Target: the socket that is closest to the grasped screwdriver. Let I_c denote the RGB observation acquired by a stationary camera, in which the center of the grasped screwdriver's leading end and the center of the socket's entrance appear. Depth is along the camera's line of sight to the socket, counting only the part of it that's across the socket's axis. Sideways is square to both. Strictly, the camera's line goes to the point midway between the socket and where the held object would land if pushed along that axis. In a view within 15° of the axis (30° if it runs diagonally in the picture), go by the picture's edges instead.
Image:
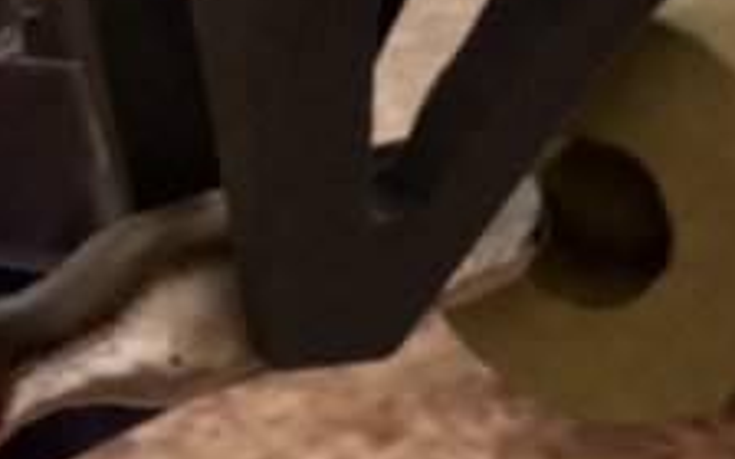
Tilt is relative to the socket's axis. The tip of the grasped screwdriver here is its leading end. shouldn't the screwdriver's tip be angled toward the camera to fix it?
no
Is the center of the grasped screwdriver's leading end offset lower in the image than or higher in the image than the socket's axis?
higher
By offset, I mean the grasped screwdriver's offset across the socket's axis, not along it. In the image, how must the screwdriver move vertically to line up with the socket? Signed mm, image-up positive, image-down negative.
-6.8 mm
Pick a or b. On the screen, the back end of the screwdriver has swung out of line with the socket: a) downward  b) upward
b
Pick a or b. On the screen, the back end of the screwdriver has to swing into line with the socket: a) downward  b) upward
a
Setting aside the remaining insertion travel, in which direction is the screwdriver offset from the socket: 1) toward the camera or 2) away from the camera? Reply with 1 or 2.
2
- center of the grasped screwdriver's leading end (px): (503, 196)
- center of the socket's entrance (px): (581, 225)
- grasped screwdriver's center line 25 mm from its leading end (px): (317, 260)
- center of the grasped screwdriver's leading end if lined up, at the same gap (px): (560, 238)
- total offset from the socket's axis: 7.6 mm
